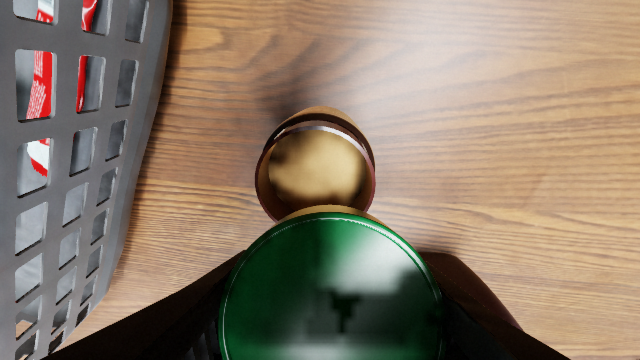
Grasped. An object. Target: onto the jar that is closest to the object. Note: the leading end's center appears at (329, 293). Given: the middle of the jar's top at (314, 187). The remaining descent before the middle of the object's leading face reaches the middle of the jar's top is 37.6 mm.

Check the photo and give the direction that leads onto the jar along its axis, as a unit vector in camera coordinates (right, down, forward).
[0.05, -0.37, 0.93]

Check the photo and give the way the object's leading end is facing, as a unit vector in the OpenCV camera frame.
[0.04, 0.03, 1.00]

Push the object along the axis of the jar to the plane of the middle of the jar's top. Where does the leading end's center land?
(330, 234)

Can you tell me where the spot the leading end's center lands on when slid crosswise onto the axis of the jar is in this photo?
(306, 232)

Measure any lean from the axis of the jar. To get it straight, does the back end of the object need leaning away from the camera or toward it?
Away from the camera

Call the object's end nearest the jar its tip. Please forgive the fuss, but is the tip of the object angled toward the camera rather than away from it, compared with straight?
No

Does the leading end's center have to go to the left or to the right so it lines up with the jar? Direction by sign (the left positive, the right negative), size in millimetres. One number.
10.0

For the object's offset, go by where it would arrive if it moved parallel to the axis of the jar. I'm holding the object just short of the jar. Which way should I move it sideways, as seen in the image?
Left.

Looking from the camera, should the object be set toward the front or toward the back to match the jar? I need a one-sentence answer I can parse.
It should be set toward the front.

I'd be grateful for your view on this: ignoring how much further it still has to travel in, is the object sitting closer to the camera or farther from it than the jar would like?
farther

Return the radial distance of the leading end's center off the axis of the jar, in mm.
28.6 mm
